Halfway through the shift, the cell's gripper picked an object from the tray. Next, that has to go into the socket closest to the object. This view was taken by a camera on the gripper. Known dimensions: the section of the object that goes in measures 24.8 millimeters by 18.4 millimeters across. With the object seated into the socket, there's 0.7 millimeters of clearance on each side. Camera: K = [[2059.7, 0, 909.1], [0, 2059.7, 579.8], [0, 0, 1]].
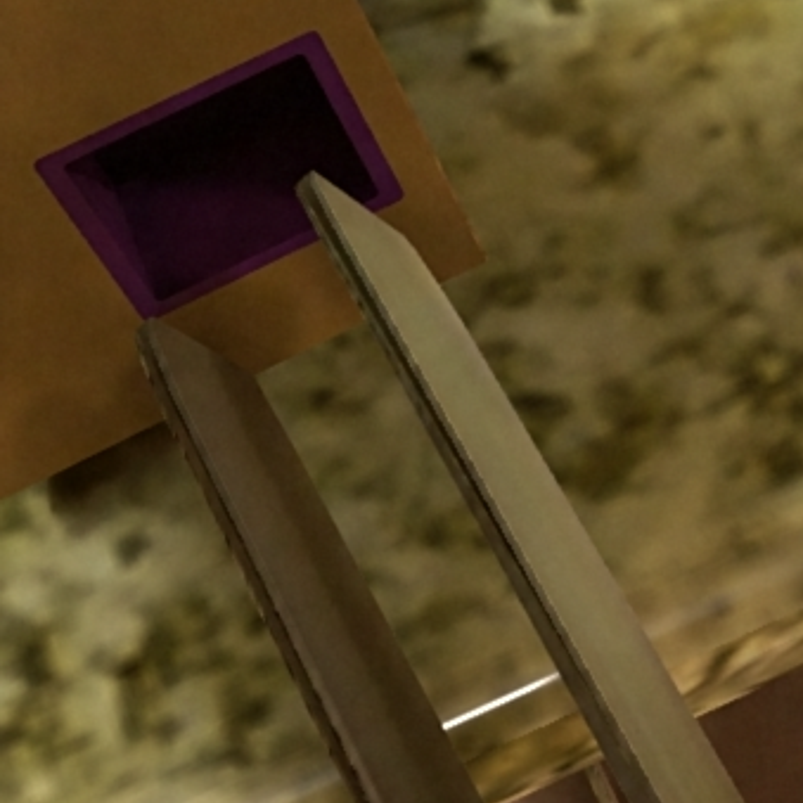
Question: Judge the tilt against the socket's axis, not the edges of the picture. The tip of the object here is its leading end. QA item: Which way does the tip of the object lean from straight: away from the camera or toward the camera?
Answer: The tip leans 7° toward the camera.

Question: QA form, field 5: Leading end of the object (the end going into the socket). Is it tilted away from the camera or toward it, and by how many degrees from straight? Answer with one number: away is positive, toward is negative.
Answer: -7°

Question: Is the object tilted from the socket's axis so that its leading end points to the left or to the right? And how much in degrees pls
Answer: left, 4 deg

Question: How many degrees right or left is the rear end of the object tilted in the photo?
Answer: 4° right.

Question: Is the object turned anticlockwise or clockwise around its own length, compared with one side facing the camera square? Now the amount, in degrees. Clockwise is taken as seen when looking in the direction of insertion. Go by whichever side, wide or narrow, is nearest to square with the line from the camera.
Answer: anticlockwise, 23 deg

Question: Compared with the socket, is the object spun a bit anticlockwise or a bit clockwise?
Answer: anticlockwise

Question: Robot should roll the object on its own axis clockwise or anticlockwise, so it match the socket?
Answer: clockwise

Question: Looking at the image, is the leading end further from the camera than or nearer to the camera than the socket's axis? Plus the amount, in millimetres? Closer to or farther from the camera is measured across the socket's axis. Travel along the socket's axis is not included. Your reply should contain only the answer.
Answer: further, 4.3 mm

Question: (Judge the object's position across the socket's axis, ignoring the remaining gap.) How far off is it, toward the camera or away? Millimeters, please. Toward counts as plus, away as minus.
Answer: -4.3 mm

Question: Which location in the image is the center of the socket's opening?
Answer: (228, 181)

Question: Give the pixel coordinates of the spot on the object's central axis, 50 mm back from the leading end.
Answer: (467, 644)

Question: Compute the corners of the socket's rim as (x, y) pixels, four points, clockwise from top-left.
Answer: (61, 165), (302, 51), (380, 195), (157, 303)

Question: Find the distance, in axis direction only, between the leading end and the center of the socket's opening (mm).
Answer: 12.7 mm

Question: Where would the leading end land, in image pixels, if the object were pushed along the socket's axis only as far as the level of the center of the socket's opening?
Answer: (241, 213)

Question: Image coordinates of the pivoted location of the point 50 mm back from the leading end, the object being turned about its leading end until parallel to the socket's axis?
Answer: (416, 616)

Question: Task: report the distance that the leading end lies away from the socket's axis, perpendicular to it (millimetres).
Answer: 4.3 mm
